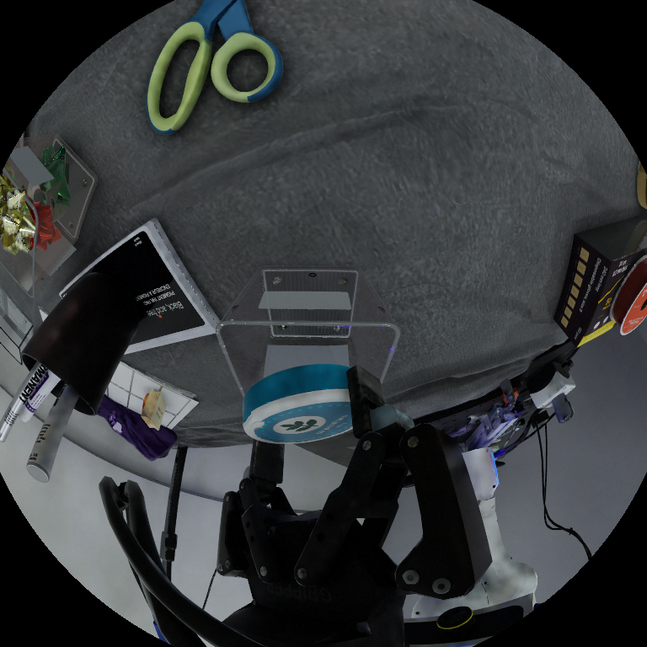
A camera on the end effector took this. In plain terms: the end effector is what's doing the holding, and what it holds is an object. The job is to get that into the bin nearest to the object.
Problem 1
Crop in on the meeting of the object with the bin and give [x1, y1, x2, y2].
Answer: [130, 200, 480, 550]
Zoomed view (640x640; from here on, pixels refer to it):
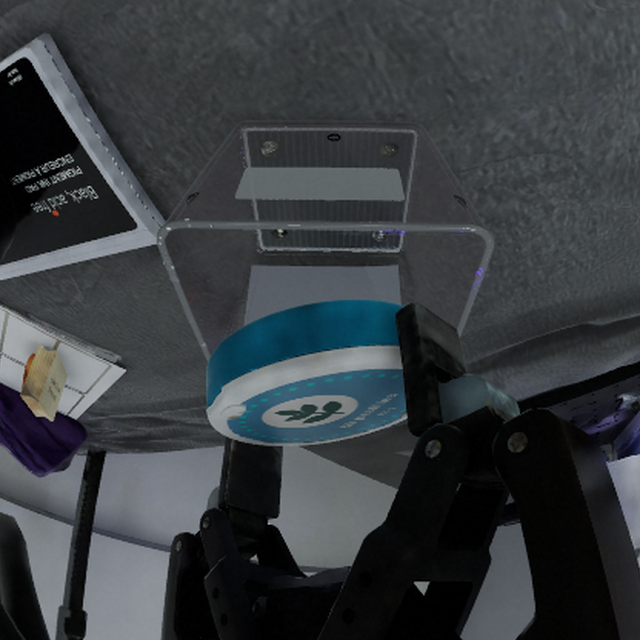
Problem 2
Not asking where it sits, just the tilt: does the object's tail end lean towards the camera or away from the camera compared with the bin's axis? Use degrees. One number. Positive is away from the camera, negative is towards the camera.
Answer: 4
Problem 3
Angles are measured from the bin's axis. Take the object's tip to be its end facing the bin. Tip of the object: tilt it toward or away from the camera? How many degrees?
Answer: Away, 4°
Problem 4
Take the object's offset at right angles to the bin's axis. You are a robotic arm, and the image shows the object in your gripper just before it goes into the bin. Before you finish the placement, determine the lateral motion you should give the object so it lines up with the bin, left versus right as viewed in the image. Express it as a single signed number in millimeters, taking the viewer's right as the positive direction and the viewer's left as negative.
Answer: +1 mm
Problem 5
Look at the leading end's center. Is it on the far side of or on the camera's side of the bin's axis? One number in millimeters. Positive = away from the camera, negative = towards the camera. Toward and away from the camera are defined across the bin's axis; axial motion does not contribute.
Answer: 0
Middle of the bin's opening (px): (325, 328)
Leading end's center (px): (321, 357)
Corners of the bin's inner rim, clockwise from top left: (156, 228), (493, 232), (435, 385), (221, 382)
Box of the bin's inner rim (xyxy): [156, 228, 493, 385]
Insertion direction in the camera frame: [-0.01, -0.69, 0.72]
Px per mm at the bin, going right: 2.8
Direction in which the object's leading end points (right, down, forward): [-0.21, -0.73, 0.65]
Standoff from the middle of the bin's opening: 12 mm
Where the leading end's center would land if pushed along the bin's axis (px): (322, 327)
